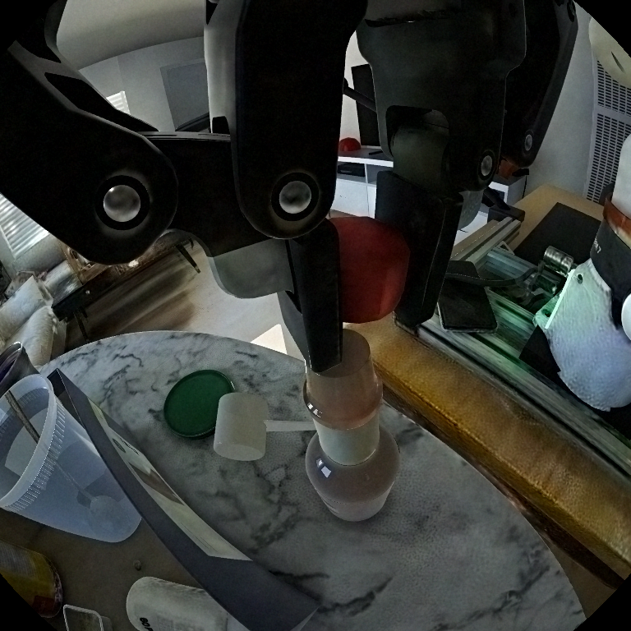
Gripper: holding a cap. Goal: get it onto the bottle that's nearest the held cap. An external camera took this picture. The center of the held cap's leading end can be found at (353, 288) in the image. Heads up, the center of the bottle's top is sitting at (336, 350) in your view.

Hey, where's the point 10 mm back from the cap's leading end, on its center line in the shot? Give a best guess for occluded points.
(354, 255)
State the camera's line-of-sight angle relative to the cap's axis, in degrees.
49
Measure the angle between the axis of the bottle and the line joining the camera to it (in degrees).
42
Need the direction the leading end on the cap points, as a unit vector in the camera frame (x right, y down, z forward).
[0.07, 0.69, 0.72]
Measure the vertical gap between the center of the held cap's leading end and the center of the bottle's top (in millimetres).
15.0
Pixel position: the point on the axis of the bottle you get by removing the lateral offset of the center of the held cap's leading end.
(330, 308)
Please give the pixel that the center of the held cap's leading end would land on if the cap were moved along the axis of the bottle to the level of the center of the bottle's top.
(357, 329)
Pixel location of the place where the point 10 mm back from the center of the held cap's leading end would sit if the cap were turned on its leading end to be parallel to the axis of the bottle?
(351, 253)
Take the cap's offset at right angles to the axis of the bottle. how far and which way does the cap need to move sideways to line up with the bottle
6.3 mm left
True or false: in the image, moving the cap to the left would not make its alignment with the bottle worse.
True
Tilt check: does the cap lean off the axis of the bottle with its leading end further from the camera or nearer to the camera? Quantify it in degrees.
5° further
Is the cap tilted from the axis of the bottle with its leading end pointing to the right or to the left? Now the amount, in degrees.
5° left
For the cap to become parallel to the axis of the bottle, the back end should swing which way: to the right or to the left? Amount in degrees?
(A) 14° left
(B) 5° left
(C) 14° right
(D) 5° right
B
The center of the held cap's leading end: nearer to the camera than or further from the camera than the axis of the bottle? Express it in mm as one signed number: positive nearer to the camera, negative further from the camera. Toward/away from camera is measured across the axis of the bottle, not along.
-7.3
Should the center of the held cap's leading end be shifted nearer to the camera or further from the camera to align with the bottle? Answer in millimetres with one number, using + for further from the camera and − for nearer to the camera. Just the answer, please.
-7.3
